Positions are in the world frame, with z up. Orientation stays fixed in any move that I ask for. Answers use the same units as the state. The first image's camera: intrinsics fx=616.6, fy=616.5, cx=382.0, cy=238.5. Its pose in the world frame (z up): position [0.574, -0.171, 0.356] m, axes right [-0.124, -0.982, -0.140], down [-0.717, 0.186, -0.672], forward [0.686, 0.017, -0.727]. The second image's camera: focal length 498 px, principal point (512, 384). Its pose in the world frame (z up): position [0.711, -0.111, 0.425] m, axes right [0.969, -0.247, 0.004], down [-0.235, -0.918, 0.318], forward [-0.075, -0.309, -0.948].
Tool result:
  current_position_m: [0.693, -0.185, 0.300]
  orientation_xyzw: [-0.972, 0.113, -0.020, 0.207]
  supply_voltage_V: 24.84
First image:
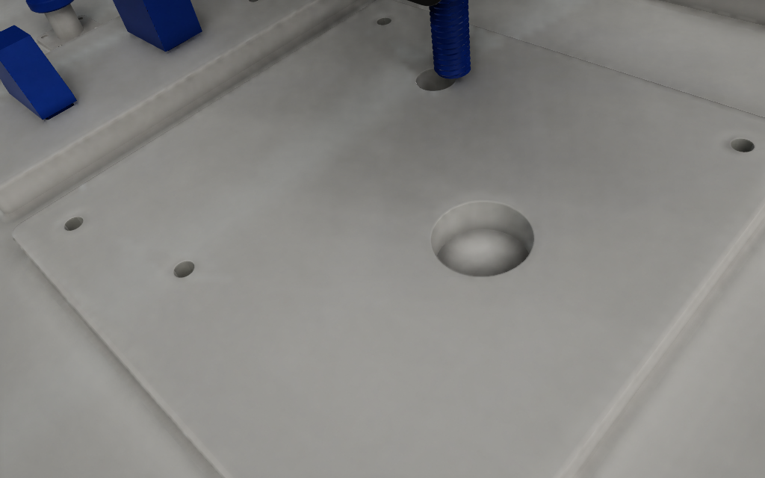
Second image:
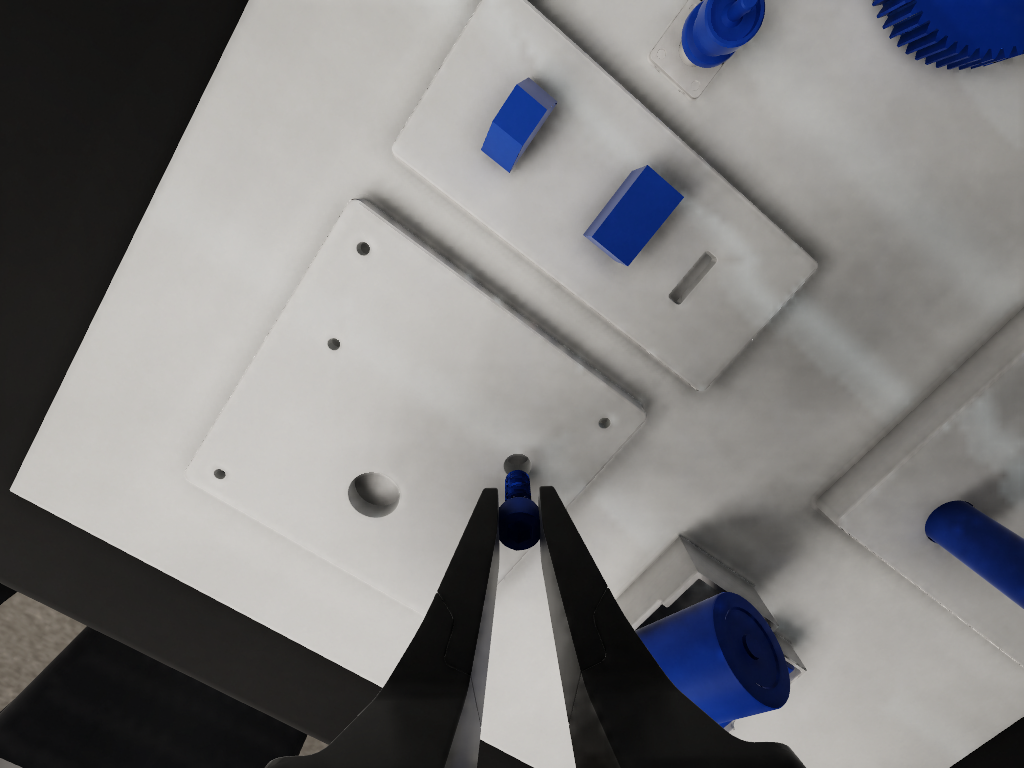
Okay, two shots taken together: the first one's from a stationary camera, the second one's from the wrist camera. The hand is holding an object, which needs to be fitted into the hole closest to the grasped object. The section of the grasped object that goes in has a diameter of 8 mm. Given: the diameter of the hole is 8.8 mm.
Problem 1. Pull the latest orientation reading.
[-0.972, 0.113, -0.020, 0.207]

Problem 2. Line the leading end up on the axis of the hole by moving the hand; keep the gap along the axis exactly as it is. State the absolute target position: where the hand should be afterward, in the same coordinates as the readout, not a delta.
[0.694, -0.181, 0.300]
